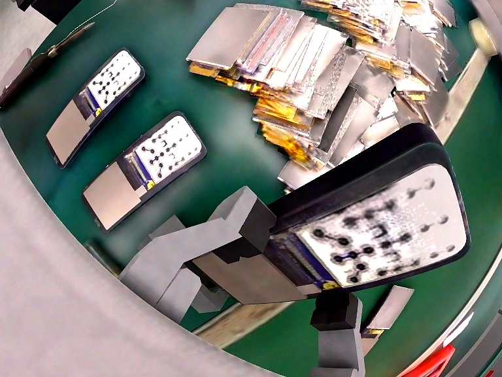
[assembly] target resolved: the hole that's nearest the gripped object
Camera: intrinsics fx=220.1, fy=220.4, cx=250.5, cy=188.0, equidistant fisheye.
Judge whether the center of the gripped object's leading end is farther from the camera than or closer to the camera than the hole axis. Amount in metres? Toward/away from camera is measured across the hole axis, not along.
Closer, 0.007 m
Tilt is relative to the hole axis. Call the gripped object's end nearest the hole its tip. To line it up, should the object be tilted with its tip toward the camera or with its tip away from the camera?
Tilt it 7° with its tip toward the camera.
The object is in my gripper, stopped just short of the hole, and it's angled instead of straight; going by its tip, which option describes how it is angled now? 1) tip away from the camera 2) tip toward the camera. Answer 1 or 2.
1
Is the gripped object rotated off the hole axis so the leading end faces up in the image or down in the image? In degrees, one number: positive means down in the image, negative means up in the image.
-4
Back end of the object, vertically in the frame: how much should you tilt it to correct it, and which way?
4°, up
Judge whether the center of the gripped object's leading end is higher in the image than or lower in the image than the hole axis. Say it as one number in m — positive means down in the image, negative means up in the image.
+0.013
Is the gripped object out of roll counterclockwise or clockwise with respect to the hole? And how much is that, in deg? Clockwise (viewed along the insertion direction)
Counterclockwise, 5 deg
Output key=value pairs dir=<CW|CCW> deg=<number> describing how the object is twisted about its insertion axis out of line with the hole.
dir=CCW deg=5
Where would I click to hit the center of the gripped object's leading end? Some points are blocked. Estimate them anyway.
[214, 277]
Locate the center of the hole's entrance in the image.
[194, 266]
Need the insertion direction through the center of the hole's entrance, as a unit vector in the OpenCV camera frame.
[-0.68, 0.48, 0.55]
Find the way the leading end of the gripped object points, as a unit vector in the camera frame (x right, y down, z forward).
[-0.63, 0.42, 0.66]
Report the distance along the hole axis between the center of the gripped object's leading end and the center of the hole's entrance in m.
0.026 m
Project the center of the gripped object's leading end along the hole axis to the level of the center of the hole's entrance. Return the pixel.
[193, 284]
